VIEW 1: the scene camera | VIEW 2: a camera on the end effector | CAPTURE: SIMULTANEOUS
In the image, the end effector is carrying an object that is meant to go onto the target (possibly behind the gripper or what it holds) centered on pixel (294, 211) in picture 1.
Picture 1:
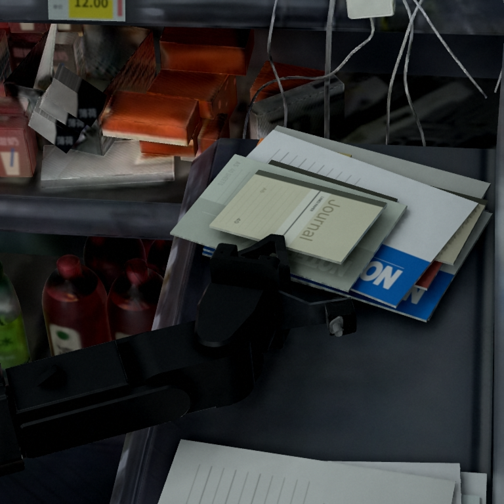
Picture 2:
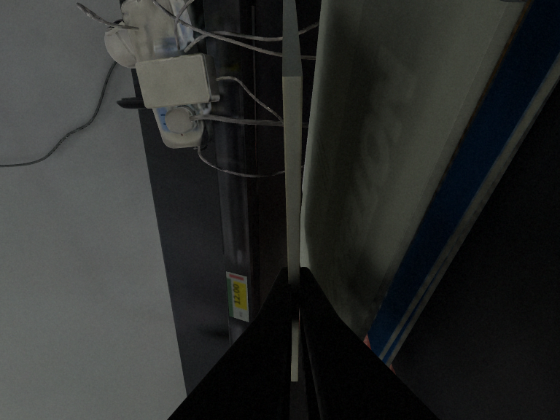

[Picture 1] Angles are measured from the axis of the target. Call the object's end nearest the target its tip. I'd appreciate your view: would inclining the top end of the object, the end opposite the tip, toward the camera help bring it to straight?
Yes

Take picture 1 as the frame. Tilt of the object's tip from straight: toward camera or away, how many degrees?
Toward, 4°

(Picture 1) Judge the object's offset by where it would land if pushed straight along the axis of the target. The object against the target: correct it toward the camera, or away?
away

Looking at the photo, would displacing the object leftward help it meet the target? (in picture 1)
Yes

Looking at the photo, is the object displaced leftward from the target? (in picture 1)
No

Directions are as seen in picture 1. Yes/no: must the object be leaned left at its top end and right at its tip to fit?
no

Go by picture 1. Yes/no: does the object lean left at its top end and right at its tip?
yes

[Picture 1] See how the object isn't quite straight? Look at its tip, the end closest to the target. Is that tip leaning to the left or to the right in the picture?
Right
